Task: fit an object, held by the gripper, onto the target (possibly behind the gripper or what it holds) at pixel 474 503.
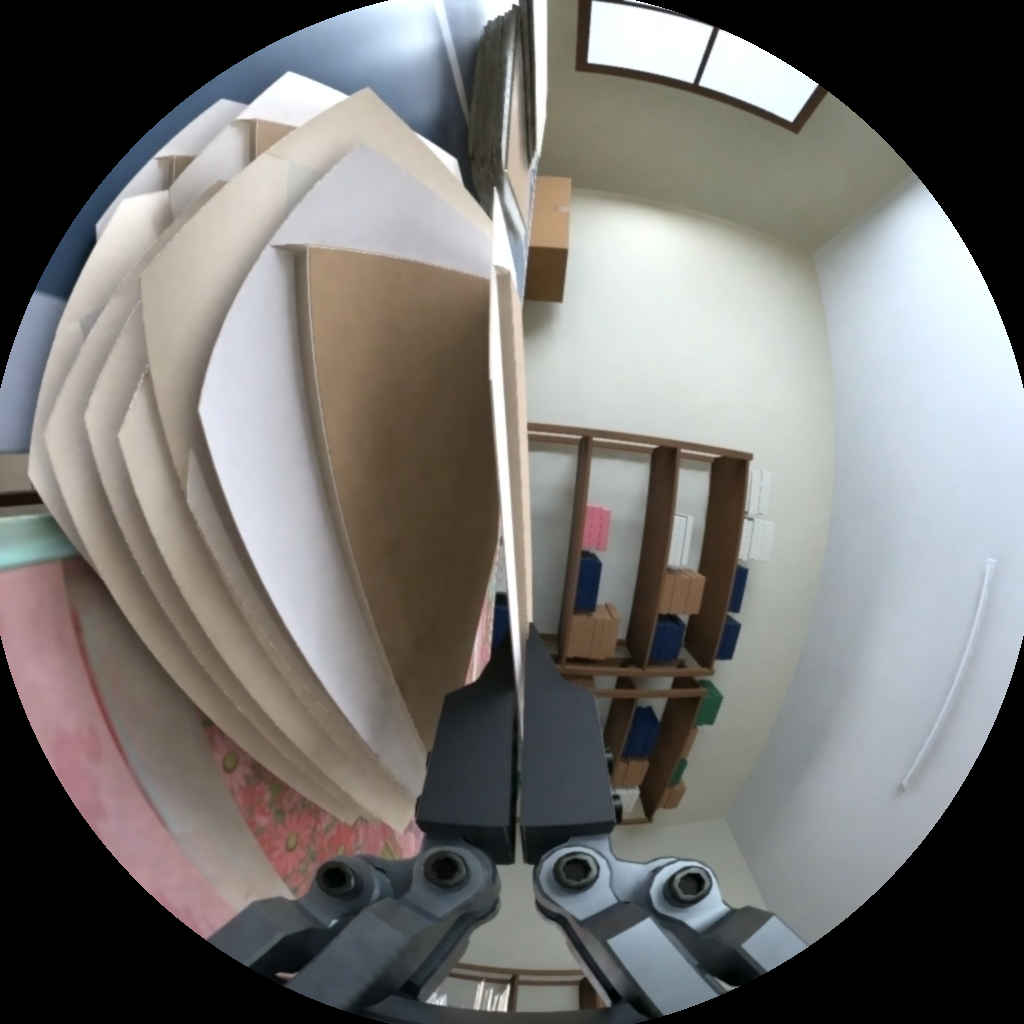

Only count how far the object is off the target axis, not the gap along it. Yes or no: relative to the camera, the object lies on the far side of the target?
Yes

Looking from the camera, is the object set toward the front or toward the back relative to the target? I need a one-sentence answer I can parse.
It is set toward the back.

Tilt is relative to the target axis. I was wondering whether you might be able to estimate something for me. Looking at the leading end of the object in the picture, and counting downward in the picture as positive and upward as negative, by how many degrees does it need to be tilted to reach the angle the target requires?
-7°

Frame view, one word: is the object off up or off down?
up

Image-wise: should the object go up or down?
Down
